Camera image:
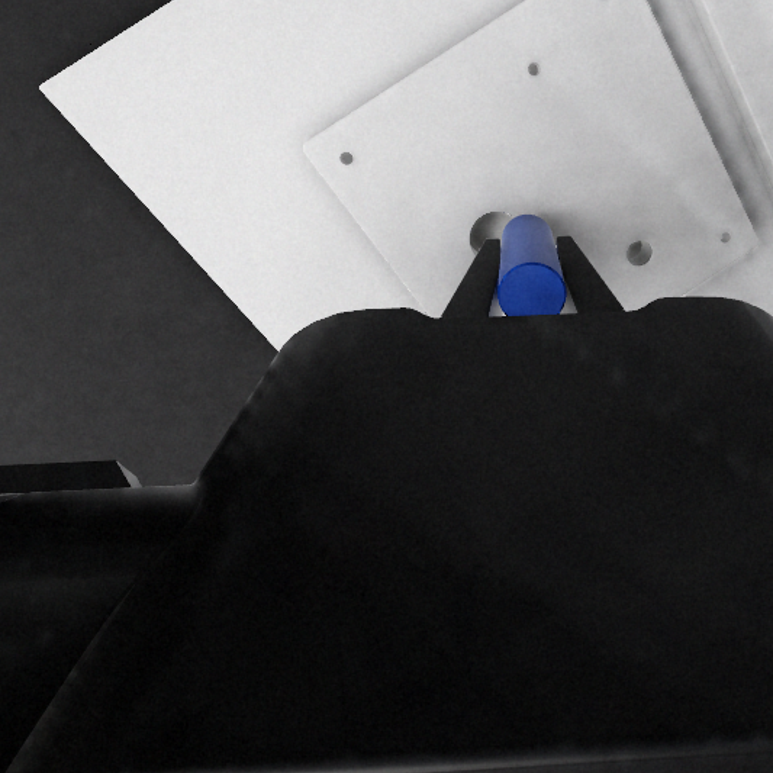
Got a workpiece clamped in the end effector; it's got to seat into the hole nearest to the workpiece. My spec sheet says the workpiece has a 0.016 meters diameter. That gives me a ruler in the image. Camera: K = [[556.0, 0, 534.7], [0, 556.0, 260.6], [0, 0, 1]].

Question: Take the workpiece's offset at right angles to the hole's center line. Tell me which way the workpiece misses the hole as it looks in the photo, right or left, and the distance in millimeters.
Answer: Right, 9.1 millimeters
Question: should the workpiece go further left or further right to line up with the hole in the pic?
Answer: further left
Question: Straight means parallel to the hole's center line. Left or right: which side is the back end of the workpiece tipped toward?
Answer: Left
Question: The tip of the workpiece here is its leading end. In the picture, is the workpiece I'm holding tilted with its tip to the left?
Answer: No
